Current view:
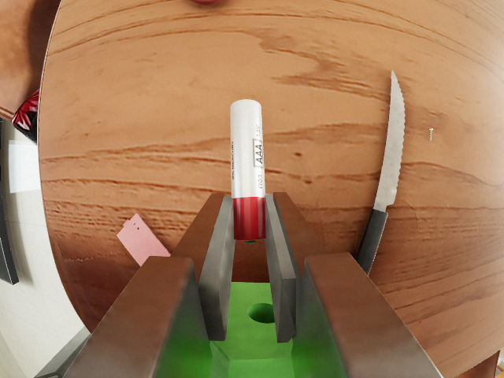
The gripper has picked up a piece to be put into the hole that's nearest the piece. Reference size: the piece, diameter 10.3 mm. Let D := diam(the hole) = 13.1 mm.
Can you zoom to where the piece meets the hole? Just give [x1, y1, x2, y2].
[90, 100, 350, 360]
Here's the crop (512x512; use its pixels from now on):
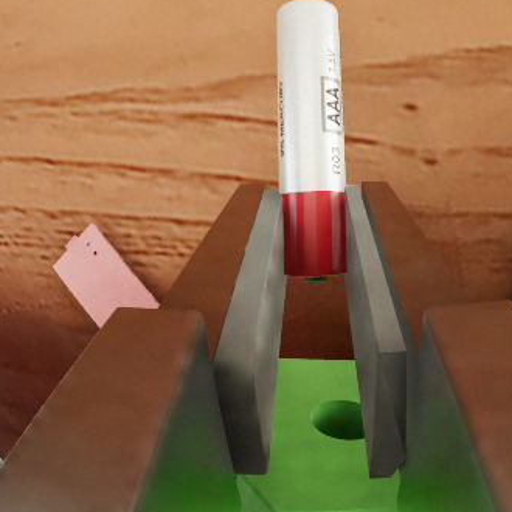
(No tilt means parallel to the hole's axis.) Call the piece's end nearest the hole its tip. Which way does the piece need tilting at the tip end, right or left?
Left
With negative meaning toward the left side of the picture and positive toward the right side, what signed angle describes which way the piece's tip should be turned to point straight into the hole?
-8°
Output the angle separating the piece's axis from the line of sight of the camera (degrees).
84 degrees
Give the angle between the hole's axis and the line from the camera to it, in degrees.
55 degrees
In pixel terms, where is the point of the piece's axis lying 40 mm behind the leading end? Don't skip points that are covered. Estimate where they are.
(307, 34)
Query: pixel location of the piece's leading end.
(315, 281)
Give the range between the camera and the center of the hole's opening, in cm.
9.0 cm
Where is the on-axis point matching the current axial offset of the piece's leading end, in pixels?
(365, 275)
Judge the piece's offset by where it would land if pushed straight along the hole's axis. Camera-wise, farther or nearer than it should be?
Nearer
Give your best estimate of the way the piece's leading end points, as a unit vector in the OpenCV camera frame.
[0.03, 0.99, -0.13]
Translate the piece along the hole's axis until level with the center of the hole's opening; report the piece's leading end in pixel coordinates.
(300, 431)
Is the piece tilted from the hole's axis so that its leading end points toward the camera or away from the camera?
toward
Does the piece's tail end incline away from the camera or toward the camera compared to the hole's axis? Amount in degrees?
away, 13 degrees
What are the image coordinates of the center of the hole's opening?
(345, 419)
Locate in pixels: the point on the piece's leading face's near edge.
(311, 284)
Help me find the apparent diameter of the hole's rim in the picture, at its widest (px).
70 px
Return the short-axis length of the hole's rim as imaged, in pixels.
39 px
